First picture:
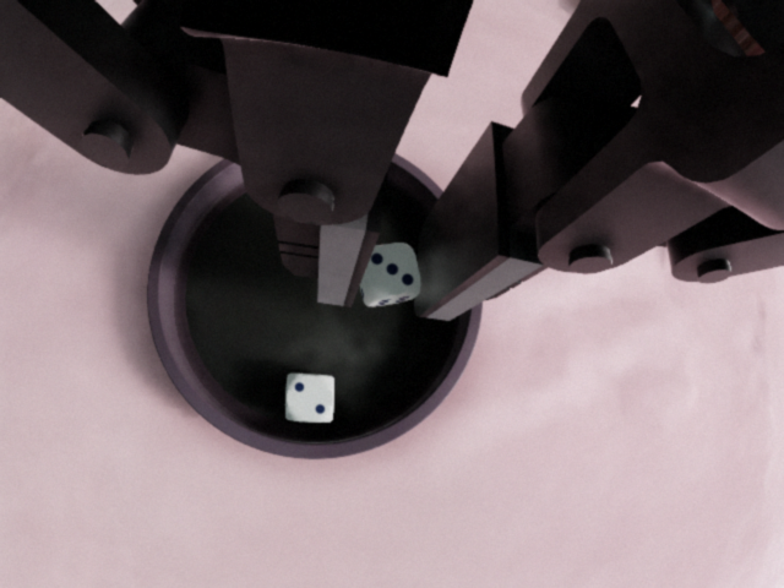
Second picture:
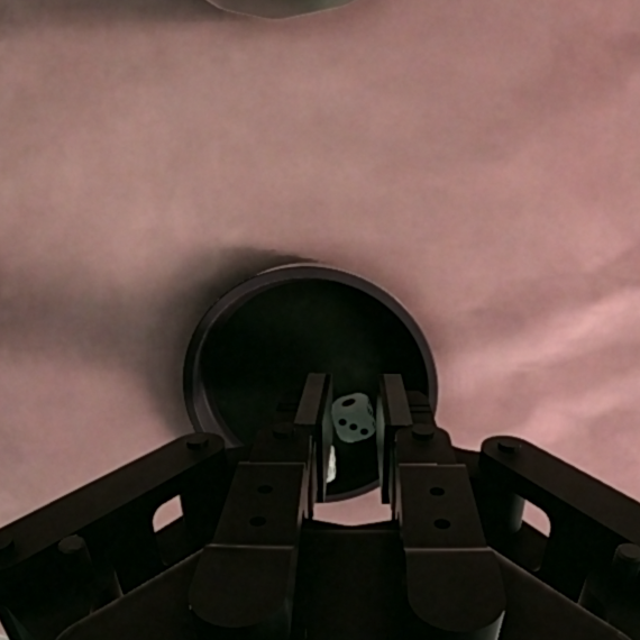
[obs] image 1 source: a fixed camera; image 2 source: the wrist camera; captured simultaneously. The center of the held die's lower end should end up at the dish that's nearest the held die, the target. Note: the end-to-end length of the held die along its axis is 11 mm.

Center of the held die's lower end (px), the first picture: (383, 281)
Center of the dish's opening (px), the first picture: (315, 274)
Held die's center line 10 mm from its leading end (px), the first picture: (391, 270)
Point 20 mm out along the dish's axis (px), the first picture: (316, 239)
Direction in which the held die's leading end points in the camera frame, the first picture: [-0.19, 0.18, 0.97]
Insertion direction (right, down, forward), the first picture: [-0.20, 0.26, 0.94]
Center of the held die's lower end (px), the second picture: (354, 408)
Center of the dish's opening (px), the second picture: (307, 396)
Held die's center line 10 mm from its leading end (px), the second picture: (353, 425)
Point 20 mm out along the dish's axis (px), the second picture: (300, 424)
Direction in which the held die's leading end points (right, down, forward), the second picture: [0.05, -0.44, 0.90]
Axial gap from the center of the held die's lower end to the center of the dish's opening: 6.0 mm
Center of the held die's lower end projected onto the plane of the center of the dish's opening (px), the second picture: (354, 400)
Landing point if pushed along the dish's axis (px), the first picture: (378, 288)
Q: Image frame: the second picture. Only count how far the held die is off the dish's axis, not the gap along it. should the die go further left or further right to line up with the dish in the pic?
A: further left
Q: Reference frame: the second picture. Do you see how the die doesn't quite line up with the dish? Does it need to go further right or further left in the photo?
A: It needs to go further left.
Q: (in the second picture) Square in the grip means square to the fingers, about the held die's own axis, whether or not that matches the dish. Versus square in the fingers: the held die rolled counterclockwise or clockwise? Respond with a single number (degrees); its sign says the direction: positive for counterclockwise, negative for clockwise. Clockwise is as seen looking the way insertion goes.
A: 18
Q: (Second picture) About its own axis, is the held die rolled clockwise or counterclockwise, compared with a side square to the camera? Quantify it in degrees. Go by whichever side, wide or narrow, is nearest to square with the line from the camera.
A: Counterclockwise, 20°
